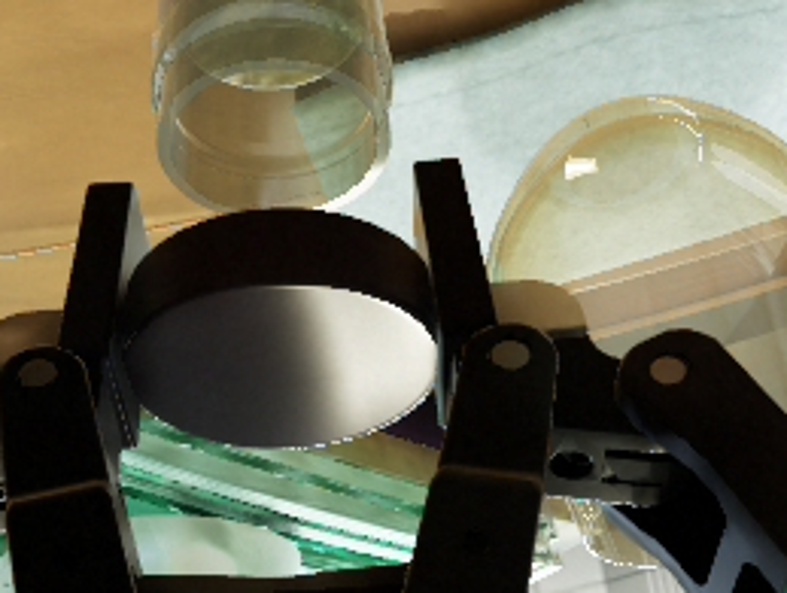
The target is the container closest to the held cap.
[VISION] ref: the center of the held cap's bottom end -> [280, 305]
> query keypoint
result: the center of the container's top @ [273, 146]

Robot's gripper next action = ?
It's lined up and straight, so push it straight on.
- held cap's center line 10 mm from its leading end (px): [282, 363]
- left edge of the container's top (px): [155, 149]
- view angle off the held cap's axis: 54°
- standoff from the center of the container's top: 32.1 mm
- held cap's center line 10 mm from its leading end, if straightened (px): [282, 364]
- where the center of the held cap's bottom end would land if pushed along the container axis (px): [274, 146]
